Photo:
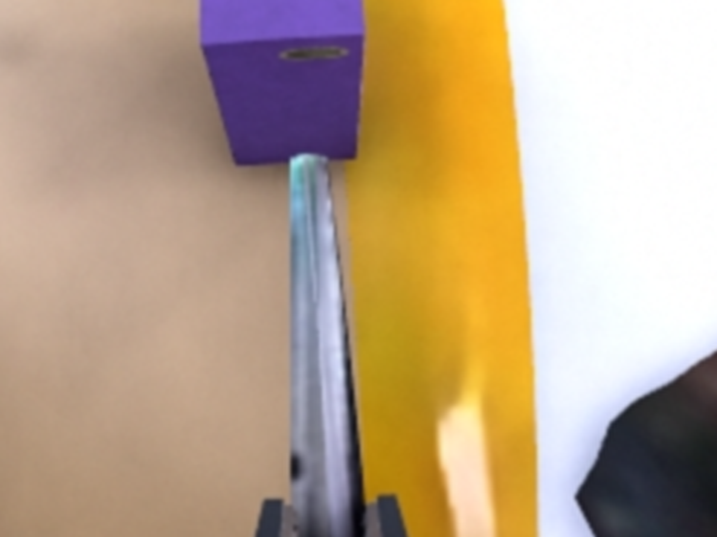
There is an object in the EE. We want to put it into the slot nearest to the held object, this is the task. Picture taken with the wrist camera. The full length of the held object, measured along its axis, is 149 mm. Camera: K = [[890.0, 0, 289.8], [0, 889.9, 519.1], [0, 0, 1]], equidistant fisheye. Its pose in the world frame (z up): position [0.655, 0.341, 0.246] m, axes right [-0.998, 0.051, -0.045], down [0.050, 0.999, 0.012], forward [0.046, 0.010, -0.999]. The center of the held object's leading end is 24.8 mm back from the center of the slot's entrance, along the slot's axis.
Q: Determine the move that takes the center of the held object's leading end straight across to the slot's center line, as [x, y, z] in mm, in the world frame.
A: [-2.7, 0.0, 0.2]
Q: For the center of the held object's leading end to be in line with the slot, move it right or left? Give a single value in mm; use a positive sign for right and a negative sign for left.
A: 3
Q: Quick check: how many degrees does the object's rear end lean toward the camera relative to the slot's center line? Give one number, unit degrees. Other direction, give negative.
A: -4.8
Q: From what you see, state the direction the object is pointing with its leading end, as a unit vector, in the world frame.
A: [0.00, -1.00, 0.08]
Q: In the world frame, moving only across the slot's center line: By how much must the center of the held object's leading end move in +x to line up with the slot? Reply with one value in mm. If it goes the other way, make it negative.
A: -3
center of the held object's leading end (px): (308, 154)
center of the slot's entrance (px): (314, 53)
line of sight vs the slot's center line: 60.7°
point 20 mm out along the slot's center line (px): (319, 133)
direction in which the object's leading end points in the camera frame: [-0.05, -0.99, -0.09]
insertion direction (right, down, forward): [-0.05, -1.00, -0.01]
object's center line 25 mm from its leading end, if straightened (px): (315, 266)
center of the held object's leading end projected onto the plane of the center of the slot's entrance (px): (301, 54)
